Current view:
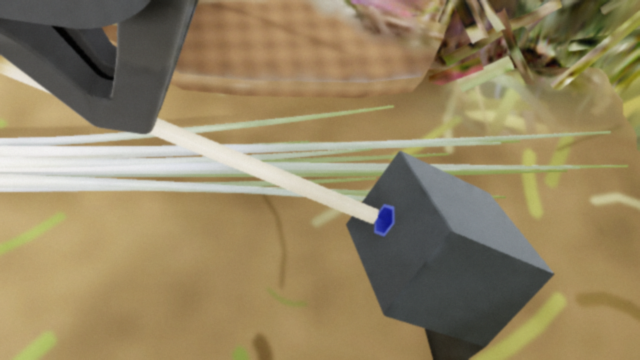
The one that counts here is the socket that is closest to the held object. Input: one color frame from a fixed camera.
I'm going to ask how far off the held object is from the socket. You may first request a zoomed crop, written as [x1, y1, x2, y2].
[280, 160, 420, 300]
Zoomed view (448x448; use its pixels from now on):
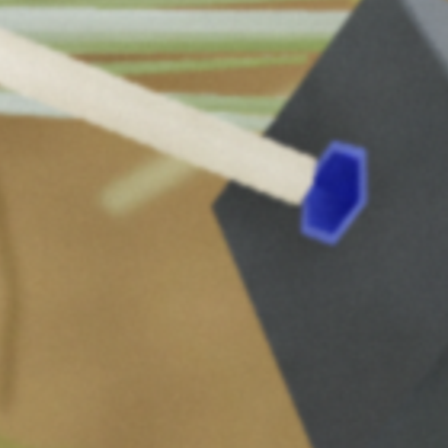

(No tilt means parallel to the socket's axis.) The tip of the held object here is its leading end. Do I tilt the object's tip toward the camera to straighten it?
No.

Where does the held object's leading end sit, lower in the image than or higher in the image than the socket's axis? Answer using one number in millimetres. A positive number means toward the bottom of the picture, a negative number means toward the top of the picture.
0.1

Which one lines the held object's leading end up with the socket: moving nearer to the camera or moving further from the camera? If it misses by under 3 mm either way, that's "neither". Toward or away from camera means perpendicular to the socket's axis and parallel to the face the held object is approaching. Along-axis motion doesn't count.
neither

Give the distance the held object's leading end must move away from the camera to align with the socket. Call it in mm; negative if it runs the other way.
0.0

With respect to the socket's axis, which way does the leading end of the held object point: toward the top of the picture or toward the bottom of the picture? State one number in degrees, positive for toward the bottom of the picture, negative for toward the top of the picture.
0

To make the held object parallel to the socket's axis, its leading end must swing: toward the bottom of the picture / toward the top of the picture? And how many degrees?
0°

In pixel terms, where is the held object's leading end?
(301, 180)

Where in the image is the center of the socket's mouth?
(333, 191)

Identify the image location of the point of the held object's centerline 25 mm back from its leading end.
(43, 74)

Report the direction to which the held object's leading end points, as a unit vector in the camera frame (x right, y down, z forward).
[0.88, 0.37, 0.30]

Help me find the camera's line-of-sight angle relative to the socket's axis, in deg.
56°

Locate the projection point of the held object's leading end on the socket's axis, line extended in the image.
(302, 179)

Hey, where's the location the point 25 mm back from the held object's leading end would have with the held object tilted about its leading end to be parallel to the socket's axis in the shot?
(58, 83)

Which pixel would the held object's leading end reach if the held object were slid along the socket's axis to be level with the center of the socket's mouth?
(333, 193)
